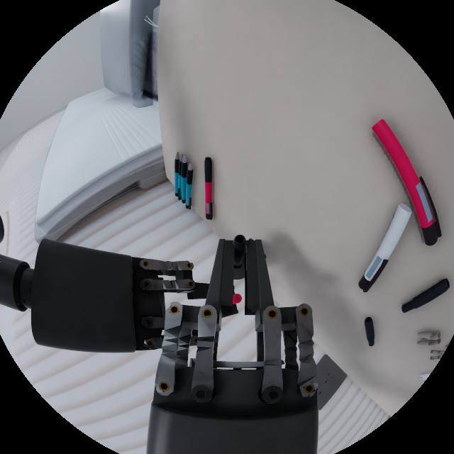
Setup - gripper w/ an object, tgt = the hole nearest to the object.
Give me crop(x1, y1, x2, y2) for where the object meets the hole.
crop(190, 220, 290, 320)
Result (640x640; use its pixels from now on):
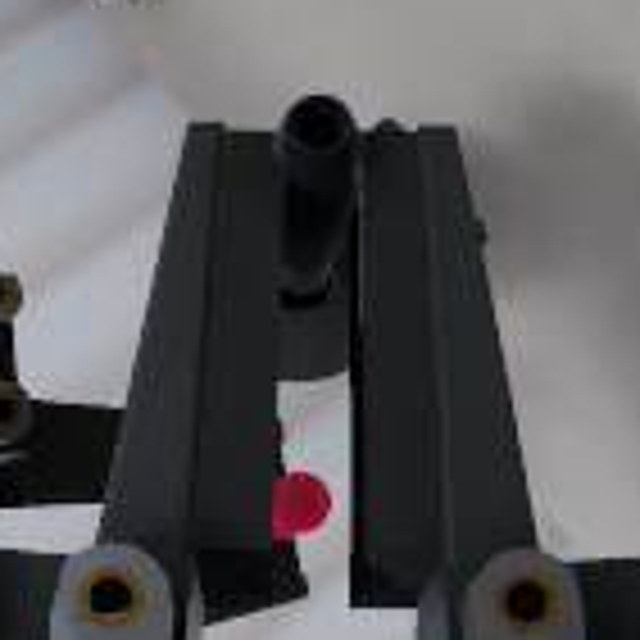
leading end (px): (303, 271)
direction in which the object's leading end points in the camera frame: [0.02, 0.52, 0.85]
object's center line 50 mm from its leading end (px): (319, 126)
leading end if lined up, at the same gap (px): (300, 268)
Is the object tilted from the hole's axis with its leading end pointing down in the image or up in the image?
down
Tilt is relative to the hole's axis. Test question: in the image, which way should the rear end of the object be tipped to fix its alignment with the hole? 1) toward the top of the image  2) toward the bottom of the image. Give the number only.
2
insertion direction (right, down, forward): [0.03, 0.28, 0.96]
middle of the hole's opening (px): (299, 271)
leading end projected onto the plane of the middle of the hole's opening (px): (302, 274)
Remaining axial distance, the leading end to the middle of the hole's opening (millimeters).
Hard to tell from nearly end-on: probably 0 to 17 mm. A side view would help.
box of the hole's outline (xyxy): [259, 232, 338, 310]
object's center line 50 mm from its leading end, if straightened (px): (316, 234)
